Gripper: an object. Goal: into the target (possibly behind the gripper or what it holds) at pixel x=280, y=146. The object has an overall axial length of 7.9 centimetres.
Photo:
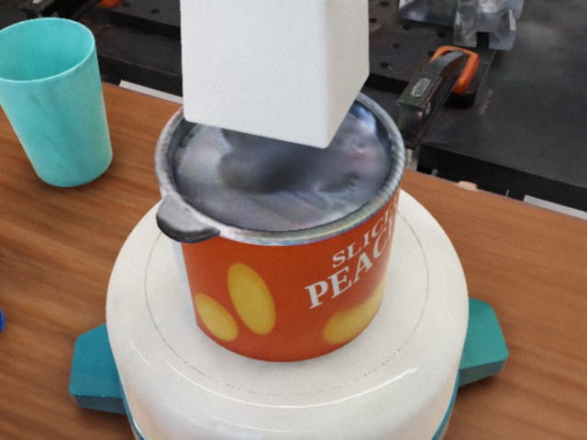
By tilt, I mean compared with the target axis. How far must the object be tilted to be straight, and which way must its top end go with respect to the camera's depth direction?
7 degrees, top end toward the camera
